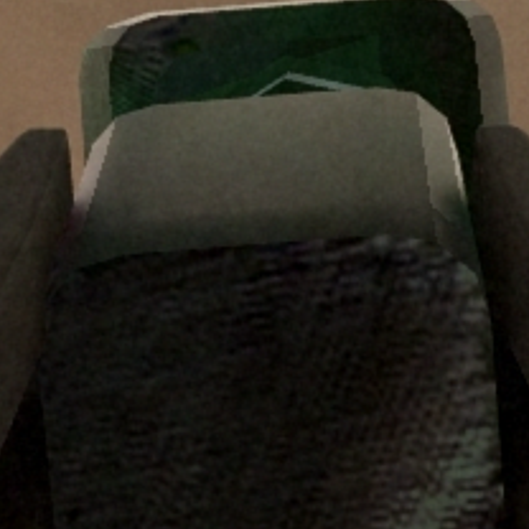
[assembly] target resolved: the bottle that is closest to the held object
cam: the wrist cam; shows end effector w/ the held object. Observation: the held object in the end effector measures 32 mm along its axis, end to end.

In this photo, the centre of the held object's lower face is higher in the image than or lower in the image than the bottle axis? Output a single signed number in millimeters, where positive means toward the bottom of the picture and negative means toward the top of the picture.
+6
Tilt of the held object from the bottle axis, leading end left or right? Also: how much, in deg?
Right, 1°
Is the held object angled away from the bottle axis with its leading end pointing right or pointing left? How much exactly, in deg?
Right, 1°
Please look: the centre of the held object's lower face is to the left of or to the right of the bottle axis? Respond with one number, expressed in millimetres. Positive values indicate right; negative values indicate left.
-3
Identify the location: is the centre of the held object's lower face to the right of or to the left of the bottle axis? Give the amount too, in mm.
Left, 3 mm
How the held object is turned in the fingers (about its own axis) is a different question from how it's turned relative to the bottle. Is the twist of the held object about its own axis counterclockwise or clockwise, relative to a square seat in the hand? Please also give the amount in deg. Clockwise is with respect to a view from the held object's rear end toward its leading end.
Counterclockwise, 5°
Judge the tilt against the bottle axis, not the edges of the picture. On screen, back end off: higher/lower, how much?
Lower, 14°
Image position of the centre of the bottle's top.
(311, 192)
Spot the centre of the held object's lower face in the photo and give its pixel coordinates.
(280, 268)
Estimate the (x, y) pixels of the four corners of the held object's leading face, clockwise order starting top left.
(80, 110), (452, 81), (477, 422), (114, 449)
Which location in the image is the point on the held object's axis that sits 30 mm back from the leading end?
(273, 431)
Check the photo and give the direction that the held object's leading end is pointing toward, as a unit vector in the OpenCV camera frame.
[0.02, -0.11, 0.99]
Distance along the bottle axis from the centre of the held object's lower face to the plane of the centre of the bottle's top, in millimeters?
Hard to tell from nearly end-on: about 4 to 19 mm. A look from the side would settle it.
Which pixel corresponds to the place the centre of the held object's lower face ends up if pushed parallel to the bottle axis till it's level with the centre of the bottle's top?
(279, 260)
